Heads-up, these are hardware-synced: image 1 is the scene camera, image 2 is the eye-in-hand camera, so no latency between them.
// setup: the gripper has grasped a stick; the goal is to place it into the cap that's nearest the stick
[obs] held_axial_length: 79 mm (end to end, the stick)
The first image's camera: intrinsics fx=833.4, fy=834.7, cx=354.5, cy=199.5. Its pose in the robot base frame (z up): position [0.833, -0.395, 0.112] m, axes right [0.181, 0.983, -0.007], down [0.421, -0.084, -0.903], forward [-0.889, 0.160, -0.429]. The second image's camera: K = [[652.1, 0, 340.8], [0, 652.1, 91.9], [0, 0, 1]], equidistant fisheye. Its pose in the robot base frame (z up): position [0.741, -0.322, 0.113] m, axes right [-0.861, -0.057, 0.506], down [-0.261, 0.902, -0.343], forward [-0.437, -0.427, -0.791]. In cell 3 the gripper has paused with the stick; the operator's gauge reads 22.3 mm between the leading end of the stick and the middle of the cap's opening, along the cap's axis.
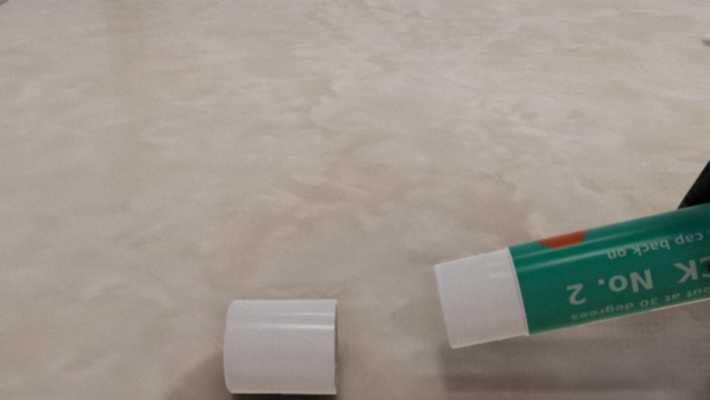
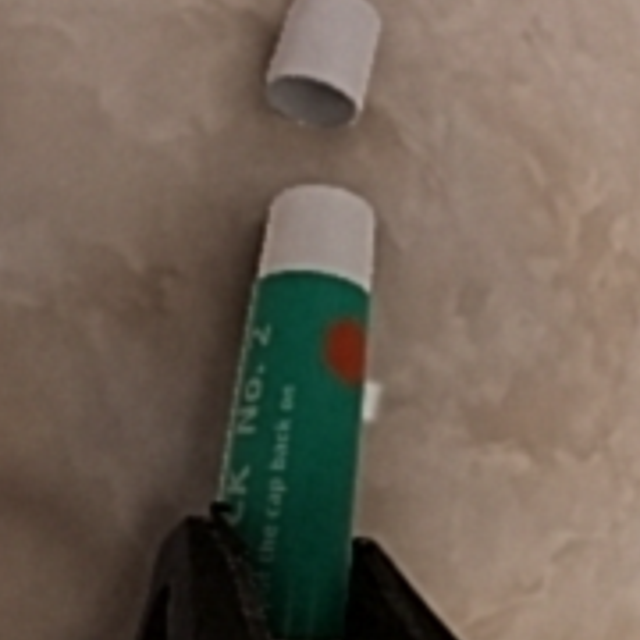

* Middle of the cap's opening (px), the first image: (336, 346)
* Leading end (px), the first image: (442, 306)
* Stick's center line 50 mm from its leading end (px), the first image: (682, 256)
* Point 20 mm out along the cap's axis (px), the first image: (432, 346)
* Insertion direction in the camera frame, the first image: [-1.00, 0.00, 0.01]
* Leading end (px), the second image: (322, 213)
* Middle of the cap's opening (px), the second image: (310, 103)
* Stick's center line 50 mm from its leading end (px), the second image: (286, 507)
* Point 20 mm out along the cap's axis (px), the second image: (283, 197)
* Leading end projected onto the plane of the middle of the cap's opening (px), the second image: (350, 104)
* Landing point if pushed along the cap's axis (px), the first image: (336, 306)
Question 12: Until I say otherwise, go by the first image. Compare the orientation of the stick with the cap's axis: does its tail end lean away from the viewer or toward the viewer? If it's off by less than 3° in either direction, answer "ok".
Toward
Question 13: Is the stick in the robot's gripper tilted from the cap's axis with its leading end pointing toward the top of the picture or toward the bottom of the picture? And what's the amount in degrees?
Down, 12°
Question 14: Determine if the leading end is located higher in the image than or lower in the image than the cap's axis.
Higher
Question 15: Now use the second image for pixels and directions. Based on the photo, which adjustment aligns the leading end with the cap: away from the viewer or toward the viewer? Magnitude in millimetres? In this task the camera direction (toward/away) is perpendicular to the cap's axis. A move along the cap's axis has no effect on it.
Away, 3.6 mm
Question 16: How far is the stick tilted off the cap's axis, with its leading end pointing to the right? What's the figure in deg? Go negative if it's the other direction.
-6
